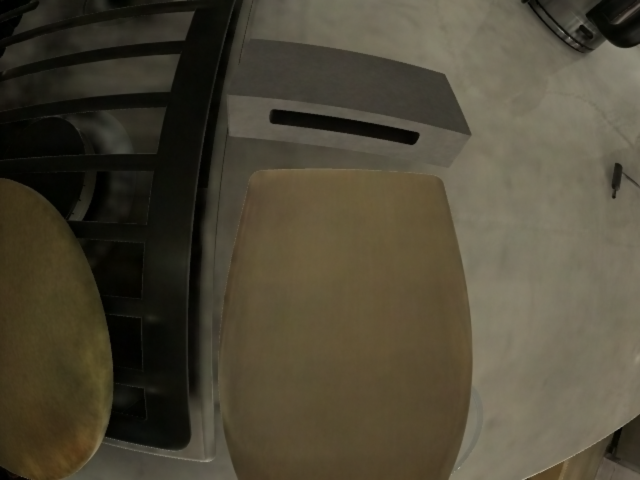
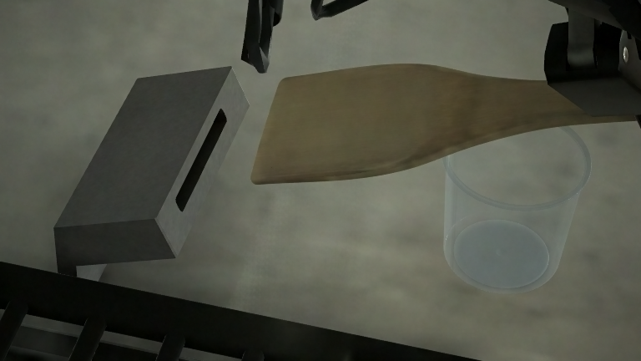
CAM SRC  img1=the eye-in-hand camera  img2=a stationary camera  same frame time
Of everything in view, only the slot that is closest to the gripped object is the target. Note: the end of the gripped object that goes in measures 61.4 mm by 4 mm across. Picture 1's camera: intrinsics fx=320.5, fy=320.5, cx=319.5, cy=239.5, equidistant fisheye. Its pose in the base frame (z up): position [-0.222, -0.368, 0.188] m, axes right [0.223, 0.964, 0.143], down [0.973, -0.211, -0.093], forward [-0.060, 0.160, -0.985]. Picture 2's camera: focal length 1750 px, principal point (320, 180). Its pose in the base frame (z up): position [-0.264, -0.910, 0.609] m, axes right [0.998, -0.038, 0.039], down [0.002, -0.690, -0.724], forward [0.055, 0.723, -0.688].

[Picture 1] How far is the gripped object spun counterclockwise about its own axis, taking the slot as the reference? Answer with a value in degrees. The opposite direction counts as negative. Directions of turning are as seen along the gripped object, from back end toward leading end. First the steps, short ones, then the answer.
Across its leading end, its midline runs from (259, 170) to (433, 174)
Matched to the slot, that would run from (258, 159) to (428, 184)
So it's rolled about 11° counterclockwise
Answer: +11
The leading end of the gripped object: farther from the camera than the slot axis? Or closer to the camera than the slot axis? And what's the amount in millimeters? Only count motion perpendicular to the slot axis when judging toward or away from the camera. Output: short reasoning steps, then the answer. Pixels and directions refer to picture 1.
Picture 1: leading end at (347, 170), slot at (346, 126)
Picture 2: leading end at (263, 130), slot at (201, 158)
Let g be the gap along the axis, d the offset away from picture 1's camera, and s the offset to the right in picture 1
s ≈ -0.4 mm
In picture 1 it looks 13.6 mm out along the axis: 0.65 g + 0.76 d = 13.6
In picture 2 it looks 28.1 mm out along the axis: 0.87 g + 0.39 d + 0.3 s = 28.1
Solving: g = 39.6 mm, d = -16.0 mm
Answer: 16.0 mm closer
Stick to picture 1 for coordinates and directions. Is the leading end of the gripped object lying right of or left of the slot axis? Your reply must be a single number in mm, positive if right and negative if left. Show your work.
Leading end at (347, 170), slot at (346, 126)
Gap along the axis ≈ 39.4 mm
Pushed straight in, it lands at (344, 96)
Its miss has a component of 0.9 px left
Scale that way ≈ 2.47 px/mm
Offset = 0.9 / 2.47 = 0.4 mm
Answer: -0.4
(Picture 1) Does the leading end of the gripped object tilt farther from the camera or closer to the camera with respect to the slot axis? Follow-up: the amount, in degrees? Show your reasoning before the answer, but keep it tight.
If it were straight, the gripped object would be seen about 48° from end-on
It's seen about 49° from end-on
Its back end leans 49 - 48 = 1° farther from the camera, so its leading end points closer to the camera
Answer: 1 deg closer
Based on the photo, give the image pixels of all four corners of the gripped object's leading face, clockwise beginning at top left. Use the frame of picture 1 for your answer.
(259, 167), (434, 171), (432, 177), (260, 173)
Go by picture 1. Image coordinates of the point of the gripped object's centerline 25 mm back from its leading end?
(348, 243)
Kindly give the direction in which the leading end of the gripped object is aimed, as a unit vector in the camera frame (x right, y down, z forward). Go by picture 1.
[0.04, -0.88, 0.47]
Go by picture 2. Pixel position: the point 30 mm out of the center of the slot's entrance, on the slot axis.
(260, 152)
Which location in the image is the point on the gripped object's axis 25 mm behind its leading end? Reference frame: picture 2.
(315, 126)
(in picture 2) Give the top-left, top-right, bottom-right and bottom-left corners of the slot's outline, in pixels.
(221, 106), (227, 119), (181, 213), (174, 200)
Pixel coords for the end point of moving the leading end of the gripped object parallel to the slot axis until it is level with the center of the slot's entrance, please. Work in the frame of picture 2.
(185, 139)
